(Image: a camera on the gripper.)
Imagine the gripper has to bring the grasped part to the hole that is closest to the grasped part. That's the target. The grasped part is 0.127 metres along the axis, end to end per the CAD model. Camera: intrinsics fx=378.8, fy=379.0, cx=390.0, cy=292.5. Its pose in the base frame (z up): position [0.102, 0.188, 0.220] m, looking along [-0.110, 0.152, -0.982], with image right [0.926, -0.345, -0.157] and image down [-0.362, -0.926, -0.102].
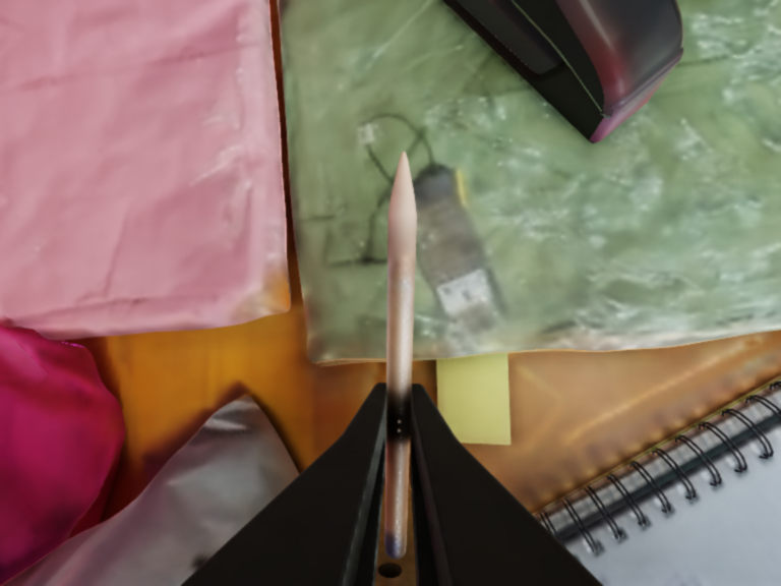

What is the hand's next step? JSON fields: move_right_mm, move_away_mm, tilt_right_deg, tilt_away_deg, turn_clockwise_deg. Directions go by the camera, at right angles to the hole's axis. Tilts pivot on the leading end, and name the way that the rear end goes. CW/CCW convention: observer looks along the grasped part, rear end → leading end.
{"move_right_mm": -1.7, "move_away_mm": -3.5, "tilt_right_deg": 0, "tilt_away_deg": 23, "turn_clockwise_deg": 0}
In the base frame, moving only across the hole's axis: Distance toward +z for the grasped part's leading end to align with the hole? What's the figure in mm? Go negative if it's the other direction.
4
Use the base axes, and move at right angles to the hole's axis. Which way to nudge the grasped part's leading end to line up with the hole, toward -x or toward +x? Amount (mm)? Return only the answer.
1 mm -x
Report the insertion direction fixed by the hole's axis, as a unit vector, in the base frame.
[-0.37, -0.93, 0.00]
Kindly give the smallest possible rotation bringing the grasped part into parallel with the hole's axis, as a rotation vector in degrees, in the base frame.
[-21, 8, 3]
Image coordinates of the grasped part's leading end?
(395, 552)
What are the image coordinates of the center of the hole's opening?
(390, 570)
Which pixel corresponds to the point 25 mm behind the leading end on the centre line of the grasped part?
(396, 492)
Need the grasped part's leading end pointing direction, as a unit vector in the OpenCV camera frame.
[-0.01, 0.96, 0.29]
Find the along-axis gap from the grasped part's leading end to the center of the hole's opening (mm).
4
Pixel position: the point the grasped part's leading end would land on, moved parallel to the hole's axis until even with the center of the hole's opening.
(395, 563)
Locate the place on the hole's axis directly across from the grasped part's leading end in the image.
(390, 558)
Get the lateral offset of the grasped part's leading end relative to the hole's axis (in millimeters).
4
